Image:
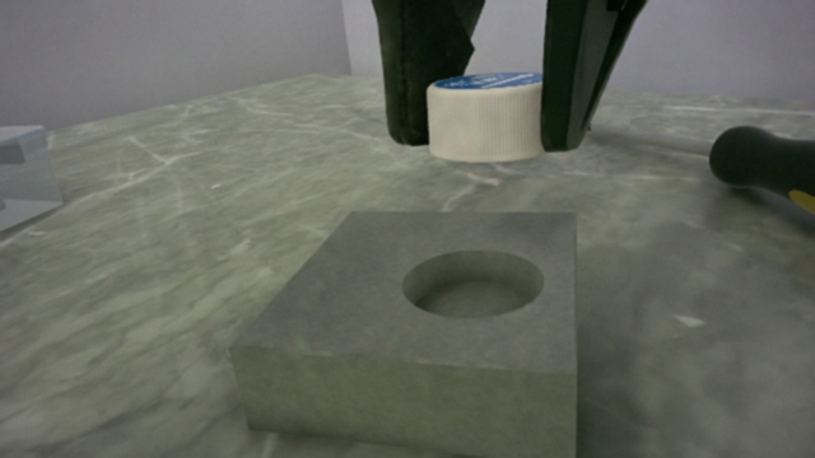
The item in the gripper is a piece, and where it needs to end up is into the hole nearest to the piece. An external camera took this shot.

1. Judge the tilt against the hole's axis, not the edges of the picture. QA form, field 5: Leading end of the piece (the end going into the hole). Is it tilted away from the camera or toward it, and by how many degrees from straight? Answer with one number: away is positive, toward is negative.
-2°
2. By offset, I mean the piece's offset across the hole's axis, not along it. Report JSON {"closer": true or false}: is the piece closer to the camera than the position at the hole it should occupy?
{"closer": false}
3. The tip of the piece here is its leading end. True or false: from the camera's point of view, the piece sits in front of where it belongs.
False
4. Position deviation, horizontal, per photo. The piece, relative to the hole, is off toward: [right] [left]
Right
